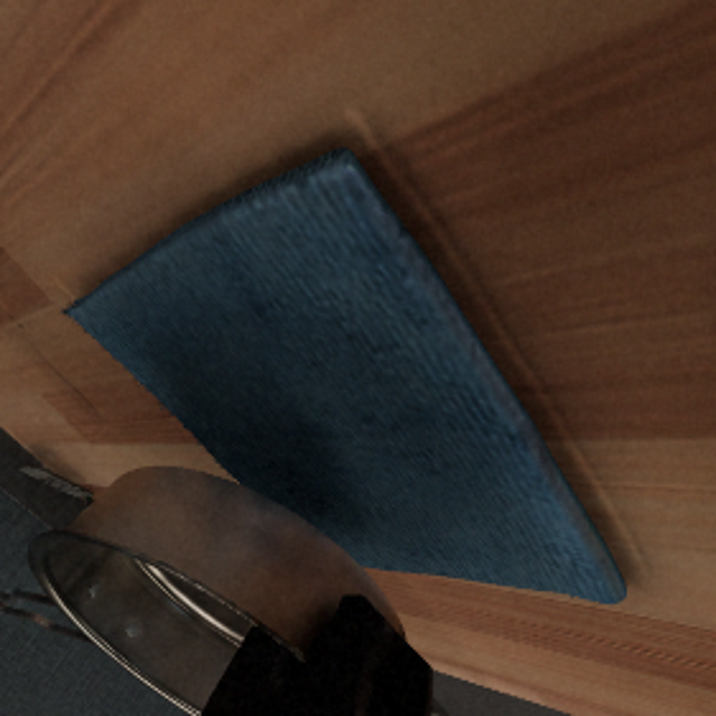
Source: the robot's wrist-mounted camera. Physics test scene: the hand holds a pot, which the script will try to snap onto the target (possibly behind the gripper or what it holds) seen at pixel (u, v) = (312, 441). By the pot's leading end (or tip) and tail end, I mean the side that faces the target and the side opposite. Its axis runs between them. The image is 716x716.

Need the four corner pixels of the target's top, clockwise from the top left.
(61, 310), (325, 122), (631, 607), (308, 562)

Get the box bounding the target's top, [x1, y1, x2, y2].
[61, 122, 631, 607]

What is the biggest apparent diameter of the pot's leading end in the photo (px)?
330 px

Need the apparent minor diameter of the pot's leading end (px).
138 px

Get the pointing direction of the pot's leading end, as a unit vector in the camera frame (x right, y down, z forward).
[0.49, -0.70, 0.52]

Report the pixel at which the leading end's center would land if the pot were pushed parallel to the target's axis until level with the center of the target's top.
(305, 498)

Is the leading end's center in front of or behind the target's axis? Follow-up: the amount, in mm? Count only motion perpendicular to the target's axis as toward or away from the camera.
behind, 30.9 mm

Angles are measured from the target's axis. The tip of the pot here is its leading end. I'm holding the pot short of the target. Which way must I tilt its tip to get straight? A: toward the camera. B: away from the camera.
A

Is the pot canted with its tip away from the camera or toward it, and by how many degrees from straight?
Tip away from the camera, 9°

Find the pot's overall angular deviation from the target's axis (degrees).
9 deg
